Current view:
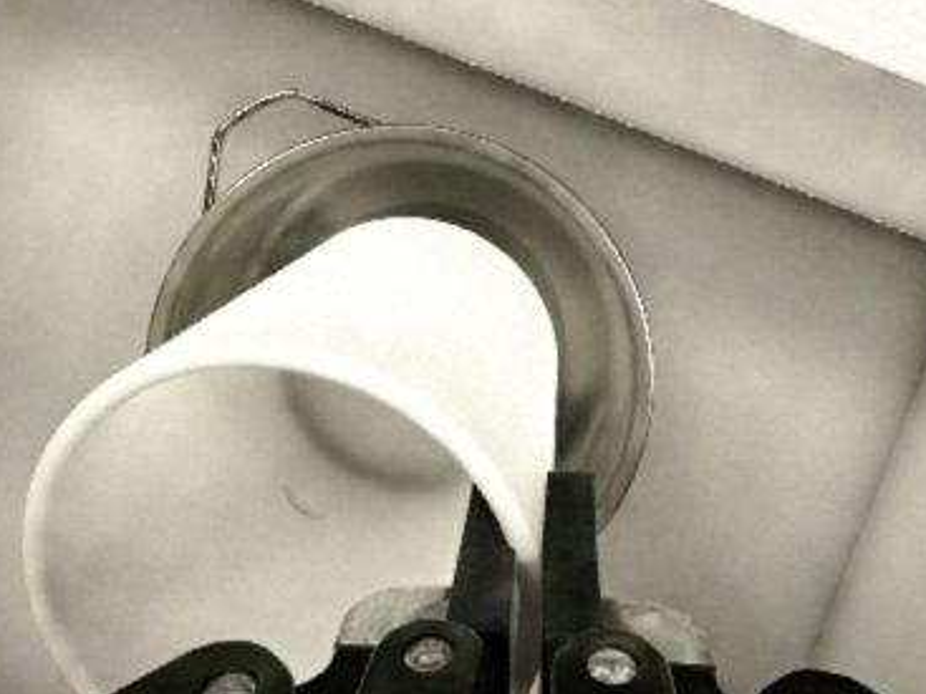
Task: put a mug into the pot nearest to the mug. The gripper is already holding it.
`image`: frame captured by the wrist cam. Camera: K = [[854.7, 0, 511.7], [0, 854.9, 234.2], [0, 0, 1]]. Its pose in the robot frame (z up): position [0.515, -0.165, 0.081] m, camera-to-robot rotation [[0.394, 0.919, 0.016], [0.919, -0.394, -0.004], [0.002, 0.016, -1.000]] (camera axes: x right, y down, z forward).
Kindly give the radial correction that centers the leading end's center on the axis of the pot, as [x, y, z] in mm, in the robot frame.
[4.7, -7.1, 0.0]
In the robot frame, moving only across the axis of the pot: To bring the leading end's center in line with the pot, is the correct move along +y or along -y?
-y
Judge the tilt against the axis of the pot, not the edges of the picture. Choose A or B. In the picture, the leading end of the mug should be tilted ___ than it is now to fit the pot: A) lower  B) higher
A
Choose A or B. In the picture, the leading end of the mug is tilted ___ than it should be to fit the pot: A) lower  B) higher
B
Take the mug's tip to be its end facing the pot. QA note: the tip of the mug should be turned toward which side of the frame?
Left
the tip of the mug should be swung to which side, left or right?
left
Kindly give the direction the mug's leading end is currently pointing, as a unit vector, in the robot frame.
[-0.17, 0.20, -0.97]
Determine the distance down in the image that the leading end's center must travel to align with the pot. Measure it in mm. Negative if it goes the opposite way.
7
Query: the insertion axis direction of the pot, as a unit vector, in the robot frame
[0.00, 0.00, -1.00]
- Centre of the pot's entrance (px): (398, 379)
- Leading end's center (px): (414, 355)
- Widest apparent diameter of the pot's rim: 479 px
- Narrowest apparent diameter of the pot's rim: 472 px
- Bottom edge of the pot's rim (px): (399, 618)
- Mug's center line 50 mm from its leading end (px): (349, 469)
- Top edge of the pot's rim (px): (398, 139)
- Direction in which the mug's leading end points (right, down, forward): [0.11, -0.25, 0.96]
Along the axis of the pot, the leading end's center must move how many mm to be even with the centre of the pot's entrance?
Unclear from nearly end-on: about 2 to 24 mm. A side view would settle it.
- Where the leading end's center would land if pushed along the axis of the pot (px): (418, 349)
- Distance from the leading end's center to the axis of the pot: 8 mm
